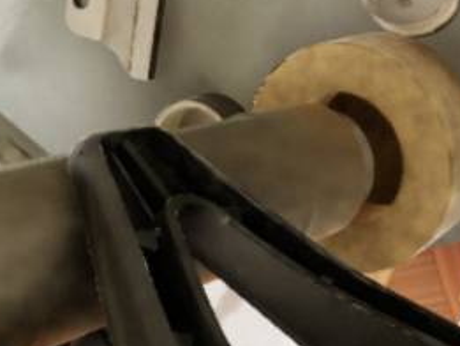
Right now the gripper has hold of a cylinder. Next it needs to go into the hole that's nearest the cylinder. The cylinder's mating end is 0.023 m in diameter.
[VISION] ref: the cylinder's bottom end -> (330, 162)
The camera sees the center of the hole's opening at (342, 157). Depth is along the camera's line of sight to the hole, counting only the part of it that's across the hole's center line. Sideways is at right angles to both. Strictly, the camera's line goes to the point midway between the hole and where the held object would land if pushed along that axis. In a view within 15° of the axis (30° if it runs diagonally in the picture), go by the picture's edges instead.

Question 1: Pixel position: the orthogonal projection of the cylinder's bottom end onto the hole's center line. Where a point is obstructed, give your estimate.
(338, 159)
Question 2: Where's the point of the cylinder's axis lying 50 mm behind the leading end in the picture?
(130, 223)
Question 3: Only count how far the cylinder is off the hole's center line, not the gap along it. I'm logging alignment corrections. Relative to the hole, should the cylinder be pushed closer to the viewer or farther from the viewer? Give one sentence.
It should be pushed closer to the viewer.
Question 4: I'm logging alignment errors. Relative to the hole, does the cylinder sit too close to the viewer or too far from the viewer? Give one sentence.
It sits too far from the viewer.
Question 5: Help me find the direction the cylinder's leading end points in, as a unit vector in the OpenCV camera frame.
[0.59, 0.02, 0.81]
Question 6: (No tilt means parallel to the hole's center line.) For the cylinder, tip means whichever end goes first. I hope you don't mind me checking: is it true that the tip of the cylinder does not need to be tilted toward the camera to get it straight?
Yes
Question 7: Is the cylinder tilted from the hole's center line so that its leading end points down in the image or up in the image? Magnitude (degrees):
down, 4°
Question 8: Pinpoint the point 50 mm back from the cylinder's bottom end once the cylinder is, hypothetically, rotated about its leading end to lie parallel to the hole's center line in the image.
(159, 242)
